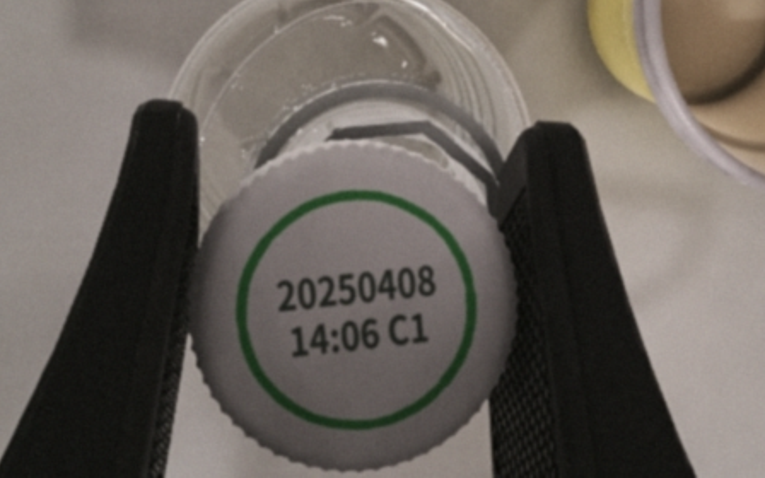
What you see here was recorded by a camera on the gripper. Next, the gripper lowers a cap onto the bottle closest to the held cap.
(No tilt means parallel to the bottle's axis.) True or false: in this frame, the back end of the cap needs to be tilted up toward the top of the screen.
False
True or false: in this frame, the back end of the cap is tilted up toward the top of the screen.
True
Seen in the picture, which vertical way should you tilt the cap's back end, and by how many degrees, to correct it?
Down, 4.9°
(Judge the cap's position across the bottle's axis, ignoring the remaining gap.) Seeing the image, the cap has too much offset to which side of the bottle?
The left
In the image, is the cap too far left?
Yes
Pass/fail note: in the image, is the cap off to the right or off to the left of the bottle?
Off to the left
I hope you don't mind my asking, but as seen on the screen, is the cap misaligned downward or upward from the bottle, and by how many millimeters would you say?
Downward, 5.0 mm
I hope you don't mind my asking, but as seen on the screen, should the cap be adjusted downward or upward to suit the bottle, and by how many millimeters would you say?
Upward, 5.0 mm
